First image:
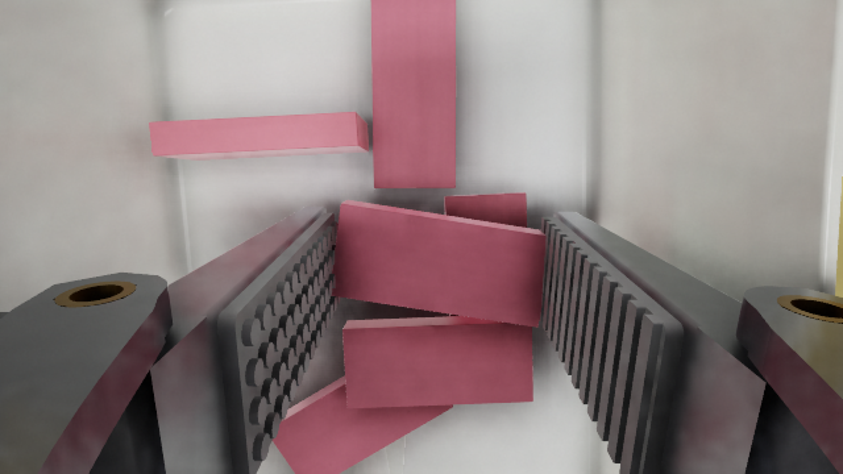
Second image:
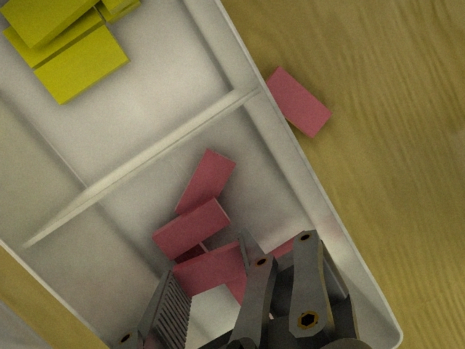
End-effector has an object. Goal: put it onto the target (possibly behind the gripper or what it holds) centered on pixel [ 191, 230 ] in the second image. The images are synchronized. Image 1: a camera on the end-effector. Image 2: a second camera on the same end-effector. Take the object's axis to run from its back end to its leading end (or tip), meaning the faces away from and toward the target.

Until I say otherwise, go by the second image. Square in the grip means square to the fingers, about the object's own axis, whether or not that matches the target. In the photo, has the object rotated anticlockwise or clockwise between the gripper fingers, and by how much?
It has rotated 8° clockwise between the fingers.
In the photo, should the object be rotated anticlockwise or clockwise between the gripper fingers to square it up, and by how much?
It should be rotated 8° anticlockwise between the fingers.
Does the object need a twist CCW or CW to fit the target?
It needs an 11° twist CCW.
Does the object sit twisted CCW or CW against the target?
It sits twisted 11° CW.
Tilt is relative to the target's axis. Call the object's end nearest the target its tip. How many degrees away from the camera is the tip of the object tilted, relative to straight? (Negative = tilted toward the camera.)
4°
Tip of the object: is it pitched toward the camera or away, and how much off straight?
Away, 4°
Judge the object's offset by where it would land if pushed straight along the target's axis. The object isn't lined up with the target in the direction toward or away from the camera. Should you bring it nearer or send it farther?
Nearer
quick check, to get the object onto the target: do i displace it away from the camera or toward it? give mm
toward the camera, 24 mm
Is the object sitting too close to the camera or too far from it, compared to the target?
Too far
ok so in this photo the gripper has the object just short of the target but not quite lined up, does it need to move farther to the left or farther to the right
farther to the left
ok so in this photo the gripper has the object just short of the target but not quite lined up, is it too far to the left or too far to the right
too far to the right
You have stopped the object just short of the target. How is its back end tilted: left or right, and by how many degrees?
Left, 2°
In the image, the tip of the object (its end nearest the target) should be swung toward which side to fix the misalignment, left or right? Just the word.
left
